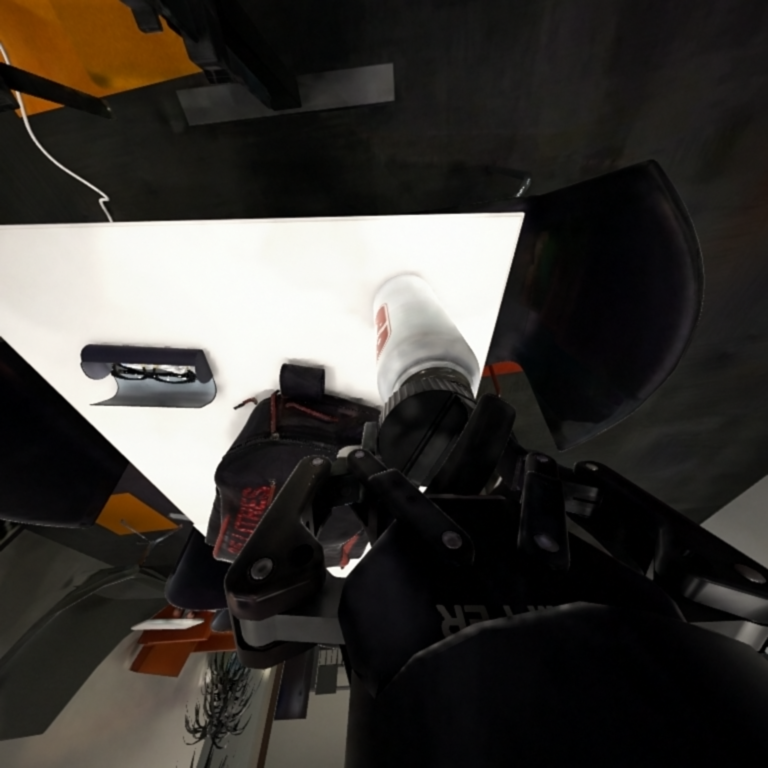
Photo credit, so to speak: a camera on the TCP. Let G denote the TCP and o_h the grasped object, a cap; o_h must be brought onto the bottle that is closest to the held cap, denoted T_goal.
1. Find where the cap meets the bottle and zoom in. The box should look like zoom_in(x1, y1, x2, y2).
zoom_in(230, 320, 500, 590)
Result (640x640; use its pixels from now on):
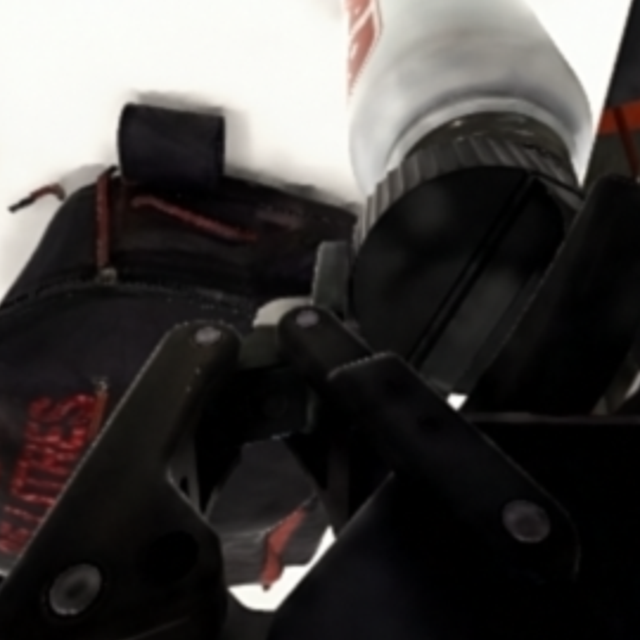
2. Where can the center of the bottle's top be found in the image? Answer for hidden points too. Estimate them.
(491, 213)
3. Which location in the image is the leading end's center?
(469, 246)
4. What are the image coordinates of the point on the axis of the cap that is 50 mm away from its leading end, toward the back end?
(510, 362)
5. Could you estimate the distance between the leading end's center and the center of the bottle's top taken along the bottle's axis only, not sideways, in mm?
19.3 mm
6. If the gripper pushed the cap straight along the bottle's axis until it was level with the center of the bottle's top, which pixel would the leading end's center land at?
(458, 202)
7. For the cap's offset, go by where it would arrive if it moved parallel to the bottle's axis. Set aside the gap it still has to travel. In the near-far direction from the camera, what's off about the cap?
It's too near the camera.
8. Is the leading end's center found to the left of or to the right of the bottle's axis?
left
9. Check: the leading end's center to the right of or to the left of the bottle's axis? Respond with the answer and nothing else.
left
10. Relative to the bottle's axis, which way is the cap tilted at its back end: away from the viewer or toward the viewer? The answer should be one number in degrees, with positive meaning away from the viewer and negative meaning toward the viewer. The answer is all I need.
-17.0
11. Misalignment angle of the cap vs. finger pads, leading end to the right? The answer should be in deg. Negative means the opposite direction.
-0.2
